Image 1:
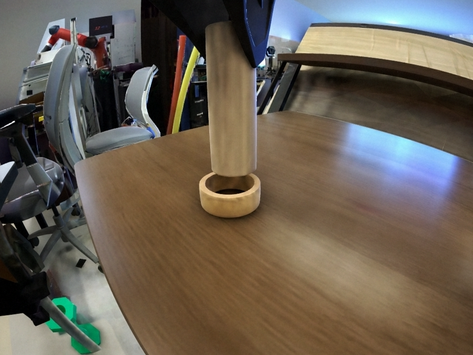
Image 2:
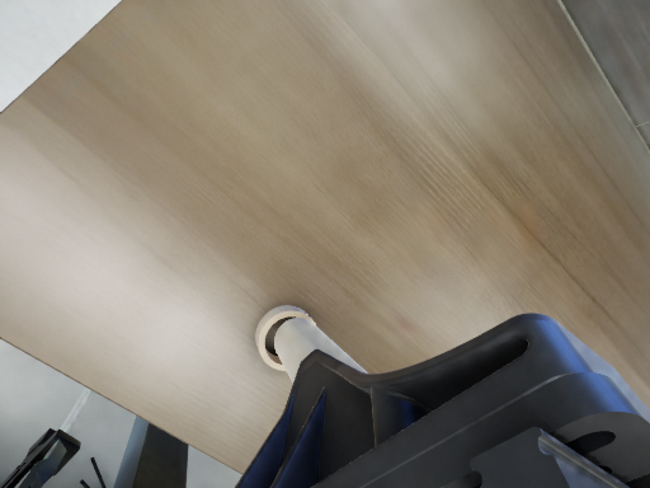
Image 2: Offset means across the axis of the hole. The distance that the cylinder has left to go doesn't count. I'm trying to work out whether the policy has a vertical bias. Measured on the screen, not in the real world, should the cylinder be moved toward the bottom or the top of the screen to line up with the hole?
Bottom
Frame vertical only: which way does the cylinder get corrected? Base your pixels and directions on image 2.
Toward the bottom
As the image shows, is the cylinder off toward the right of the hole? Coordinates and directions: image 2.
Yes
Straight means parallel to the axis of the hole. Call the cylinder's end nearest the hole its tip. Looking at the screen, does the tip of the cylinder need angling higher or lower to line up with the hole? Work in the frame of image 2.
Higher
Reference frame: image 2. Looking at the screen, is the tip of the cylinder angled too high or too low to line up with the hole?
Too low
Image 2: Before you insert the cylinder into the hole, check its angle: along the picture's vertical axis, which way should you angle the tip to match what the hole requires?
Up
